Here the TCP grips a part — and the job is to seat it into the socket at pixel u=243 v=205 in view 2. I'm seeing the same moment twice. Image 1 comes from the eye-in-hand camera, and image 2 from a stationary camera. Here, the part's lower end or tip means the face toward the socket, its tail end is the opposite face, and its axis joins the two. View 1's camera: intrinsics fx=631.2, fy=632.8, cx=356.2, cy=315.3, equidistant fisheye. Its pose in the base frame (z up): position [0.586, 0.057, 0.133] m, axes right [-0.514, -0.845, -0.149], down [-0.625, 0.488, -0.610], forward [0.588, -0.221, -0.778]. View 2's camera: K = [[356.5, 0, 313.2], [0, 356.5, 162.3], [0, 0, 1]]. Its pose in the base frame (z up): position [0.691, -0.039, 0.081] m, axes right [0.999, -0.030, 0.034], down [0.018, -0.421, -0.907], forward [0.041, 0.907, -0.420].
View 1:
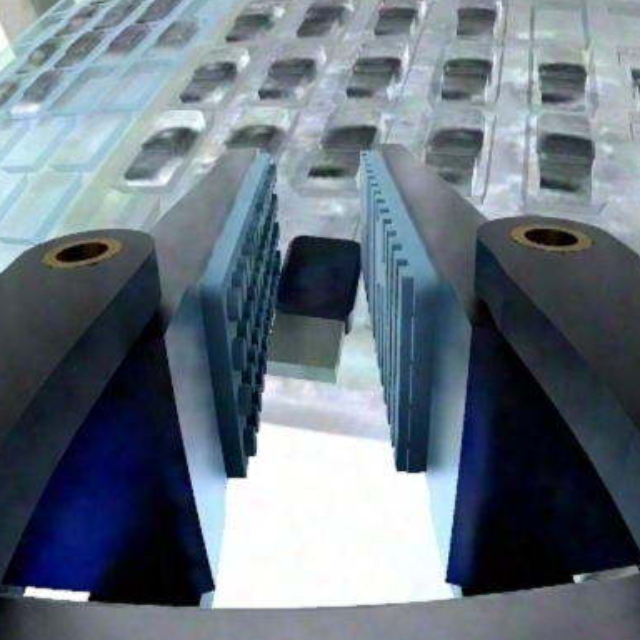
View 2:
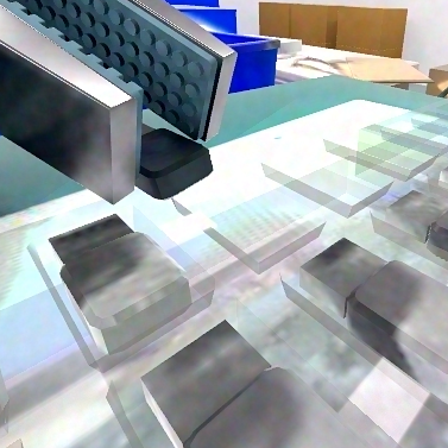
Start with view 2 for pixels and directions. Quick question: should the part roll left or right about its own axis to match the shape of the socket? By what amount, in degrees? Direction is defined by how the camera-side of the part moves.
Left, 5 degrees
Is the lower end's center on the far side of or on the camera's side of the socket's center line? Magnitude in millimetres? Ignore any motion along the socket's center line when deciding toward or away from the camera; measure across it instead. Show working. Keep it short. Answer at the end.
View 2: lower end at (155,168), socket at (243,205)
View 1: lower end at (316,317), socket at (302,253)
Let g be the gap along the axis, d the offset away from view 2's camera, and s the offset to the right in view 2
s ≈ -18.4 mm
In view 2 it looks 10.3 mm out along the axis: 0.85 g + 0.52 d + 0.07 s = 10.3
In view 1 it looks -1.0 mm across the axis (right is positive): -0.84 d - 0.55 s = -1.0
Solving: g = 5.5 mm, d = 13.2 mm
=> Far side, 13.2 mm
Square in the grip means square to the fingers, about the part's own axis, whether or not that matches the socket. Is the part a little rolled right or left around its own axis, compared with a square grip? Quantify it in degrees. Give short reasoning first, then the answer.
Across its lower end, its midline runs from (125,182) to (181,154)
Square in the fingers, that would run from (129,184) to (177,153)
So it's rolled about 11° left
=> Left, 11 degrees
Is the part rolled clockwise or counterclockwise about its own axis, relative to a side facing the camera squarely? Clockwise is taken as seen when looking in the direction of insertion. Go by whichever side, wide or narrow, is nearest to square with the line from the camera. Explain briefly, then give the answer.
Across its lower end, its midline runs from (125,182) to (181,154)
Square to the camera, that would run from (121,177) to (186,159)
So it's rolled about 23° counterclockwise
=> Counterclockwise
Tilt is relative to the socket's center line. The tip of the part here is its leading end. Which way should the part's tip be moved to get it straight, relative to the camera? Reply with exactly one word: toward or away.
toward
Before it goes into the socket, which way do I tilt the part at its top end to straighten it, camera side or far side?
Far side
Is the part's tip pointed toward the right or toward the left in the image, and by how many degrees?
Toward the right, 7°
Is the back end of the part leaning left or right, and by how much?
Left, 7°
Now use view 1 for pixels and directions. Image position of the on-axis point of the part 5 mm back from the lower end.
(314,299)
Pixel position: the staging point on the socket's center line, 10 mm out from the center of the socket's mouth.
(291,219)
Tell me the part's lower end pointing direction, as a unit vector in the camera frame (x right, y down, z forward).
[-0.01, 0.62, 0.79]
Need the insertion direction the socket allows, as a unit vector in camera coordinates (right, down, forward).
[0.15, 0.61, 0.78]
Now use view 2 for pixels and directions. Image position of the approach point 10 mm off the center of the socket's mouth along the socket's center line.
(241,165)
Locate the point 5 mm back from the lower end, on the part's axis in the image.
(148,149)
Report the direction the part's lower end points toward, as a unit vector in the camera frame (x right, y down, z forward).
[0.04, 0.84, 0.54]
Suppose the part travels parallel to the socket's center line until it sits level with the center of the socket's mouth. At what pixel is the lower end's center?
(158,188)
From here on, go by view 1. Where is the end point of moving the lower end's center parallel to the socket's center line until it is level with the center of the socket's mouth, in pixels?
(321,334)
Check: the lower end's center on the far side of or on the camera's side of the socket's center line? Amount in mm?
Camera's side, 22.6 mm
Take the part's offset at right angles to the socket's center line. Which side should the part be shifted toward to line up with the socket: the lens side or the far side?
the far side
